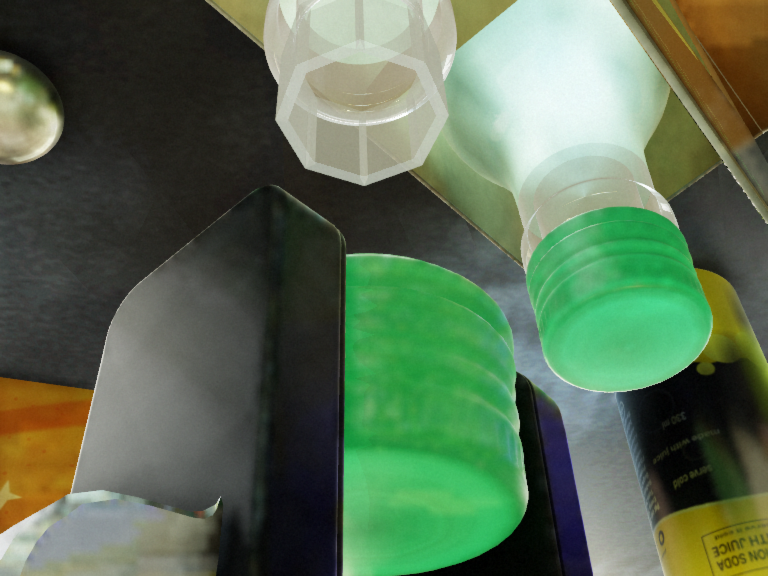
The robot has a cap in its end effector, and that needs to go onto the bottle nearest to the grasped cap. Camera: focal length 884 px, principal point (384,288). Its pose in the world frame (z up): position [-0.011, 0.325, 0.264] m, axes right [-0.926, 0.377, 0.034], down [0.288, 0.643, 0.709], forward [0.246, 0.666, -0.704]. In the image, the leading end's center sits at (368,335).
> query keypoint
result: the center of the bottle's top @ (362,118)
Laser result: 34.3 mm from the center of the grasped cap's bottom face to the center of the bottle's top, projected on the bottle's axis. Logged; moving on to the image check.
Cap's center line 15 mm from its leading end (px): (367,487)
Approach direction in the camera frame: [-0.03, -0.71, 0.70]
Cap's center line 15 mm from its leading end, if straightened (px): (372,478)
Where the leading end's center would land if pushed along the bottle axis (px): (362,116)

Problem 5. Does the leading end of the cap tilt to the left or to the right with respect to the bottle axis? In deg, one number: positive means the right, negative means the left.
+1

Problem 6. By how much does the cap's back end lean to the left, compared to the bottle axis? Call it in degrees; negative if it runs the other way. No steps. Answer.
+1

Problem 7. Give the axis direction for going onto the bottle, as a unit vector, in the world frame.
[0.00, 0.00, -1.00]

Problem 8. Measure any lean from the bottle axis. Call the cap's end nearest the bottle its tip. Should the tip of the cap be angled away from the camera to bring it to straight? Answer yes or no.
yes

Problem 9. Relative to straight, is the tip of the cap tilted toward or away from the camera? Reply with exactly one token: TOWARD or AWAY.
TOWARD

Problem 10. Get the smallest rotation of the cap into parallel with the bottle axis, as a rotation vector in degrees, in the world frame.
[4, -3, 0]

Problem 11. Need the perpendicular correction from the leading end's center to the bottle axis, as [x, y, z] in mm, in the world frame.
[0.0, 0.2, 0.0]

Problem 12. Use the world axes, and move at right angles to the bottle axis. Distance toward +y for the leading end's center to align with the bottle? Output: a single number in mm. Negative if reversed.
+0.2
